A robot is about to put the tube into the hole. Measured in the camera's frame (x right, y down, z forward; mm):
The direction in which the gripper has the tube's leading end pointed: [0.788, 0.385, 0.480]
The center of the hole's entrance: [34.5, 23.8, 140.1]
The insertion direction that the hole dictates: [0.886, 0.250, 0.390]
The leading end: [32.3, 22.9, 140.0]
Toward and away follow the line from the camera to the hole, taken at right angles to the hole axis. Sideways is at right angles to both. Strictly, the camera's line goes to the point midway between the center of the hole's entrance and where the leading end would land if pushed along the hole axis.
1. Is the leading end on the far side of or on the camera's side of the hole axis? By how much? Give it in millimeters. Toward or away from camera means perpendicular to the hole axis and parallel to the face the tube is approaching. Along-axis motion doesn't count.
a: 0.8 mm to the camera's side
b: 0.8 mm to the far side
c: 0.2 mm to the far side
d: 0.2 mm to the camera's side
b
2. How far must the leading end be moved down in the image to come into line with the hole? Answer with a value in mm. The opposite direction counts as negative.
0.3
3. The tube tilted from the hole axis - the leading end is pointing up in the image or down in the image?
Down
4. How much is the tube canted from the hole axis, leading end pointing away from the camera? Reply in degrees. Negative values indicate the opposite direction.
7
